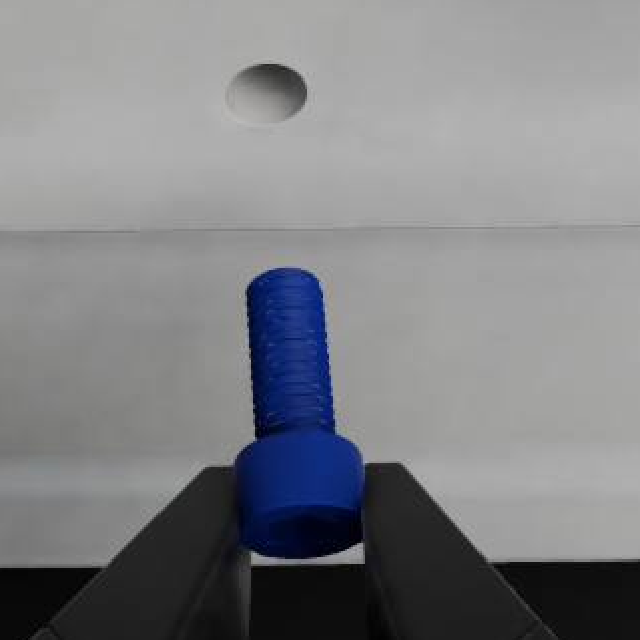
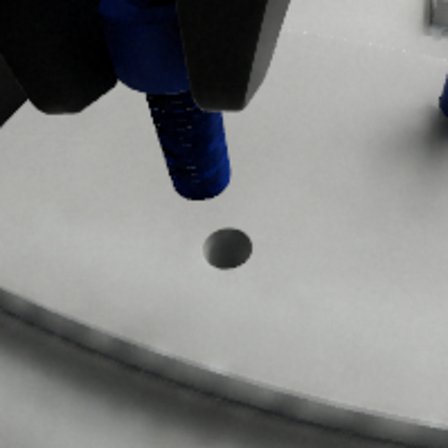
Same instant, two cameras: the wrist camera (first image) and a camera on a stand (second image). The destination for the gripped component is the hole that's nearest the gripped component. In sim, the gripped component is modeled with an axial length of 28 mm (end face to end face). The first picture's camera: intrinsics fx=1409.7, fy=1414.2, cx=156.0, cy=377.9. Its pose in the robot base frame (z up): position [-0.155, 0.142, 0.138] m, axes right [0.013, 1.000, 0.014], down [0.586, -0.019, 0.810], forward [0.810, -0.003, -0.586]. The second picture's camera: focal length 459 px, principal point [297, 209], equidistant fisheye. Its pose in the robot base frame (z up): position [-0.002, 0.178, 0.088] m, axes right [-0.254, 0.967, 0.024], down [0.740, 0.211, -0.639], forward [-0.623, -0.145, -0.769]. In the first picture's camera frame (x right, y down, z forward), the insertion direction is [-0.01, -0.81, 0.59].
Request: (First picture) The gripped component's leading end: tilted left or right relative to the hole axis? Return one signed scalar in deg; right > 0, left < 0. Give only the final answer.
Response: 0

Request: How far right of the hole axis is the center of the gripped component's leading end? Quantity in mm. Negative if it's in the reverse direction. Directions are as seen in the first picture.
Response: 0.1

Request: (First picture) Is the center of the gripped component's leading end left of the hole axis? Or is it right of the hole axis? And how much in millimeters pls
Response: right, 0.1 mm

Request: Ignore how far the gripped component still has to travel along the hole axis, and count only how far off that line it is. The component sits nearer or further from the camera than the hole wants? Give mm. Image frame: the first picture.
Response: Further, 5.3 mm.

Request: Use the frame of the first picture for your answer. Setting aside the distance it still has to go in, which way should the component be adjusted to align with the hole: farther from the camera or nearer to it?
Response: Nearer

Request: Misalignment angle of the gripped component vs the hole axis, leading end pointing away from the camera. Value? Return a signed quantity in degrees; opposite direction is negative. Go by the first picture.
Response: -4

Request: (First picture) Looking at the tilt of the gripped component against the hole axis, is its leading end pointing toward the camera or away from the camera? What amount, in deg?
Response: toward, 4°

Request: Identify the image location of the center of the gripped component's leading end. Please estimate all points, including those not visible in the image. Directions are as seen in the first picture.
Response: [283, 289]

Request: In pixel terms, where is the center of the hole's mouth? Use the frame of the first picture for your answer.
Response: [265, 96]

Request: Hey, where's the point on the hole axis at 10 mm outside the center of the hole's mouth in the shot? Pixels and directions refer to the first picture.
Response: [271, 160]

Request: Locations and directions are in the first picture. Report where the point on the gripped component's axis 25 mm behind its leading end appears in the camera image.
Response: [300, 503]

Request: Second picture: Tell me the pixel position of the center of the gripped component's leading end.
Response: [202, 179]

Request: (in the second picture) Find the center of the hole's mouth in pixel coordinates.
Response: [227, 248]

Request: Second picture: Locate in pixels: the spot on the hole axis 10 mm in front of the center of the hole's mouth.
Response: [221, 213]

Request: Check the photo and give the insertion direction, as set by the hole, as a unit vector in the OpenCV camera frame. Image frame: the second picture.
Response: [-0.02, 0.64, 0.77]

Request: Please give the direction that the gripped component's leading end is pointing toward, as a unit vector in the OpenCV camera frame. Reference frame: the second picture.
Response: [-0.01, 0.58, 0.82]

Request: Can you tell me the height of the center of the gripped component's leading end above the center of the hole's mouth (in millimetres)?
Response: 23.7 mm

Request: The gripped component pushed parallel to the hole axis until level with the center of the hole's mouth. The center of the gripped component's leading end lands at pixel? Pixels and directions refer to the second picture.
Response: [220, 272]

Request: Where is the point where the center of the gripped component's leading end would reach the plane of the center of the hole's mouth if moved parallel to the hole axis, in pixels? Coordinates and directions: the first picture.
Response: [269, 130]
